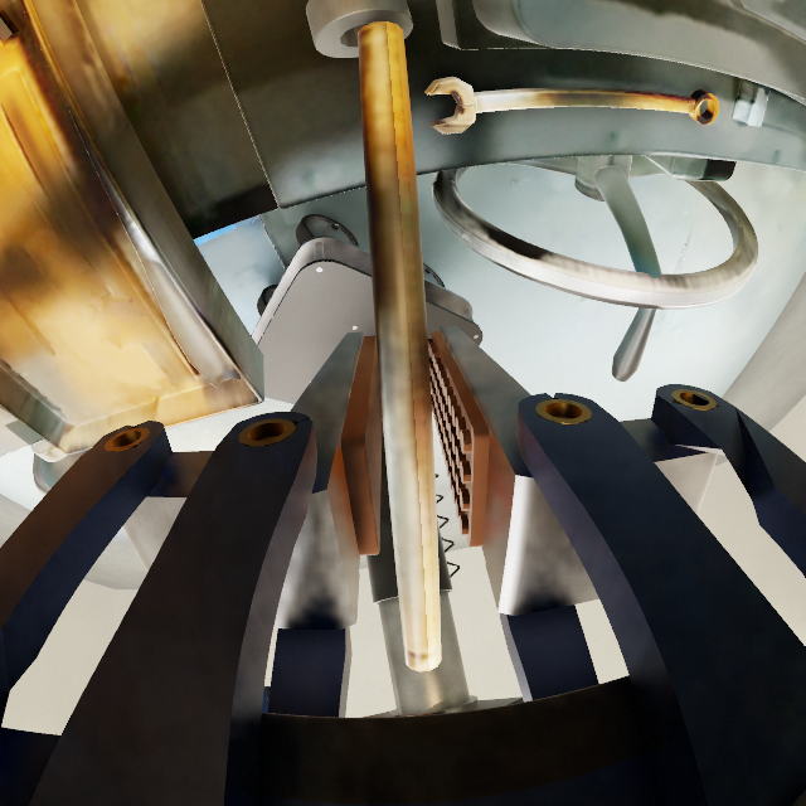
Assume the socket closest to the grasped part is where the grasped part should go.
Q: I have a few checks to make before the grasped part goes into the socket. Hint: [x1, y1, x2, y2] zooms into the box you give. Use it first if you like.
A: [260, 0, 490, 230]
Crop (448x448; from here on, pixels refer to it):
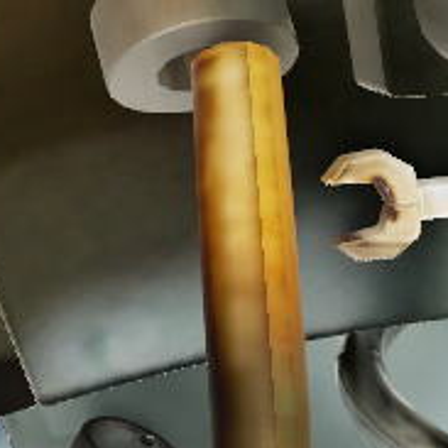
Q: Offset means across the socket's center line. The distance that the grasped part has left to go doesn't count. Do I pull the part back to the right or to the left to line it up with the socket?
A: left
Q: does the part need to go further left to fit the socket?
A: yes
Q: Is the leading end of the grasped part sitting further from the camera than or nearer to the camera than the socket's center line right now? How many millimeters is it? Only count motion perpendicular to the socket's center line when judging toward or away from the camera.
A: Nearer, 5.3 mm
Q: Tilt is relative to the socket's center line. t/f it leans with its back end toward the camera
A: true
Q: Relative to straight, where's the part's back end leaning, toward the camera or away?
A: It's leaning toward the camera.
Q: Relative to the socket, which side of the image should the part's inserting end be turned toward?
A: Left
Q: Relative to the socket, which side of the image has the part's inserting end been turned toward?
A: Right
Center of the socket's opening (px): [204, 69]
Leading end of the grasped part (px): [235, 67]
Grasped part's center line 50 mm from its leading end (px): [256, 358]
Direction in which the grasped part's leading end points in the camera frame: [-0.07, -0.97, -0.22]
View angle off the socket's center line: 60.0 degrees
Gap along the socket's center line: 4.1 mm
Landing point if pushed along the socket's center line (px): [229, 47]
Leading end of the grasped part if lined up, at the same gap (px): [209, 89]
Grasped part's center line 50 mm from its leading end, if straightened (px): [316, 364]
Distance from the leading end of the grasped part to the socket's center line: 7.0 mm
